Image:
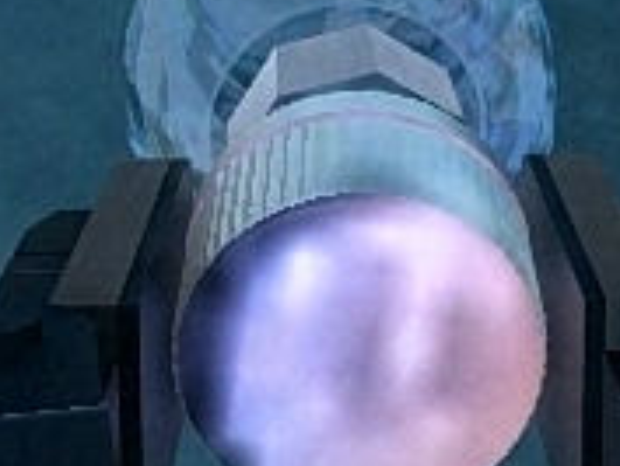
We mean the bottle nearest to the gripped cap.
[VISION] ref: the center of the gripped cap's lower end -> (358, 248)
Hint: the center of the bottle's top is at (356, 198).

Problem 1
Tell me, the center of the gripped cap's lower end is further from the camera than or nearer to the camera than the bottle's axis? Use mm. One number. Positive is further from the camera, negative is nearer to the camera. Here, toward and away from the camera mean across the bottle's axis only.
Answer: 0.8

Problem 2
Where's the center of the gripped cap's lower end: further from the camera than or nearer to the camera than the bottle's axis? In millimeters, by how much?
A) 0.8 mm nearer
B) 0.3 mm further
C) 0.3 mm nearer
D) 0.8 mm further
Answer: D

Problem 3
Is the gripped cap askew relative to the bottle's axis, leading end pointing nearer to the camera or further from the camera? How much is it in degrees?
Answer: 3 degrees nearer

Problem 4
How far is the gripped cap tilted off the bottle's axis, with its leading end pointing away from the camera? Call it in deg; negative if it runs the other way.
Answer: -3

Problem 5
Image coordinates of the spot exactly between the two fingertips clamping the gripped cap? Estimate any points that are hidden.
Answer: (357, 279)

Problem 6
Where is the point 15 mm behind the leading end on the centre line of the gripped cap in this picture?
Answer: (359, 331)

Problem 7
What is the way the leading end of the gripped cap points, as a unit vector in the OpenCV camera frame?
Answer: [-0.02, -0.24, 0.97]

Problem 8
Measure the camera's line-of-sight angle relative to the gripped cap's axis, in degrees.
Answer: 28

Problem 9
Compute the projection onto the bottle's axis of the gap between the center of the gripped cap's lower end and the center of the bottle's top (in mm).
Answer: 9.9

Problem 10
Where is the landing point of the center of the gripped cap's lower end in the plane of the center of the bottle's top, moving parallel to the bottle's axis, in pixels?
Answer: (352, 206)
